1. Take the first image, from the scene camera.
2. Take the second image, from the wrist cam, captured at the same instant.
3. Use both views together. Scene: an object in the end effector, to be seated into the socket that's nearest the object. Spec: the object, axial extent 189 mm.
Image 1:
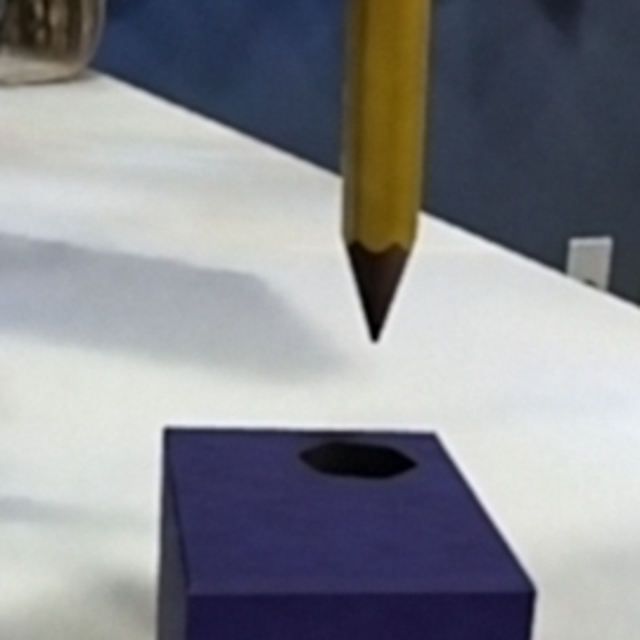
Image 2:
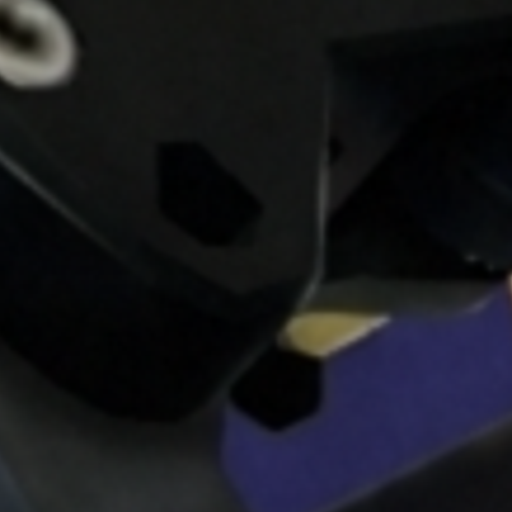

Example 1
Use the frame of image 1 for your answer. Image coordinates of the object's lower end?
(374, 343)
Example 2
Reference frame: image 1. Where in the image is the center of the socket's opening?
(357, 459)
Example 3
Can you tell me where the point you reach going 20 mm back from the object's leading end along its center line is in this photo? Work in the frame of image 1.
(382, 157)
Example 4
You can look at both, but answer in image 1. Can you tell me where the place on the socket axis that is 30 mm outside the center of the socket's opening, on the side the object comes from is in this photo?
(376, 182)
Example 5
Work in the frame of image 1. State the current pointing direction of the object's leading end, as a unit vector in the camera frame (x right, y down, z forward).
[-0.08, 0.94, 0.34]
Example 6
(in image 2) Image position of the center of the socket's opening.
(275, 378)
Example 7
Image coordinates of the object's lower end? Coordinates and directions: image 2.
(279, 343)
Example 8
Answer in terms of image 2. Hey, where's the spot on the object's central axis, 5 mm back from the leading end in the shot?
(296, 333)
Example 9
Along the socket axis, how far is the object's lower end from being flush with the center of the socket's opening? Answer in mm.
12 mm
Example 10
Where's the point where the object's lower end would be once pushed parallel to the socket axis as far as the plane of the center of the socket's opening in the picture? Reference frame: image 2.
(244, 369)
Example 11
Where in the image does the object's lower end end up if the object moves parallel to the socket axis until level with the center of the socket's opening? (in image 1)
(367, 449)
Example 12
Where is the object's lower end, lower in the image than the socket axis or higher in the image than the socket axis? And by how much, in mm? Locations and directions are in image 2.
1 mm higher
